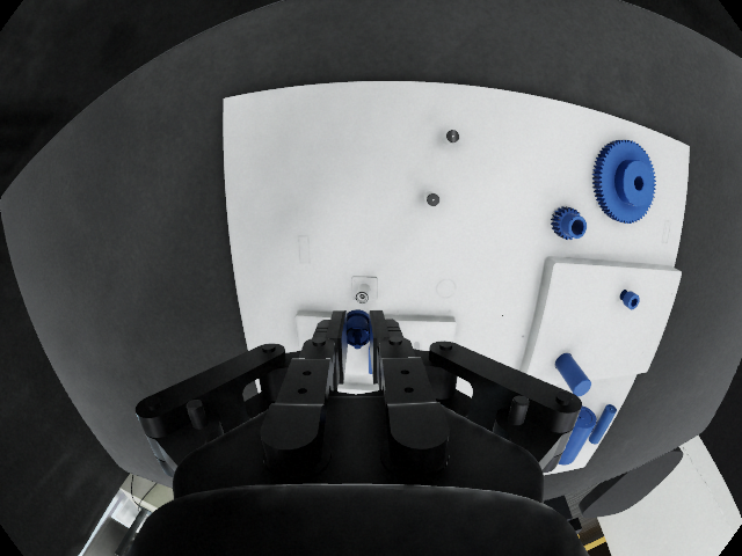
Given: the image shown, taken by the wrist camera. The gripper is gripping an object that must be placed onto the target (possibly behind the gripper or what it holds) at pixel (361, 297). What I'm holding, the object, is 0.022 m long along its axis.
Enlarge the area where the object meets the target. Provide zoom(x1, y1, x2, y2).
zoom(310, 260, 430, 380)
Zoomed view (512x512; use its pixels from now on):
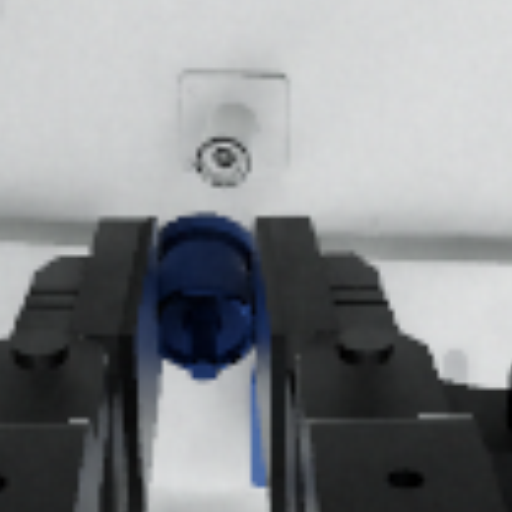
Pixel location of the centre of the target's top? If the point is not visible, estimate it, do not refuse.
(222, 163)
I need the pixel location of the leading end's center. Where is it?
(203, 257)
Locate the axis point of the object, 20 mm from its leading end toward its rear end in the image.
(202, 359)
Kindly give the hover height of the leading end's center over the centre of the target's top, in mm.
36.0 mm
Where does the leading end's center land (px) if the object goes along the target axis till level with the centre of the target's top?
(232, 146)
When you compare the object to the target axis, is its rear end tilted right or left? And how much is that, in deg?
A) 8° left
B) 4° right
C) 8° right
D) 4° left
C
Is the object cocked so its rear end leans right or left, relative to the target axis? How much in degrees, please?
Right, 8°
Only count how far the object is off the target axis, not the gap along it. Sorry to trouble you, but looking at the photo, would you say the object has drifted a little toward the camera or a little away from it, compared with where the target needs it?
toward
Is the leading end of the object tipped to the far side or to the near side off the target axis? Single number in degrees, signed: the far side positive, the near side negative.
-6
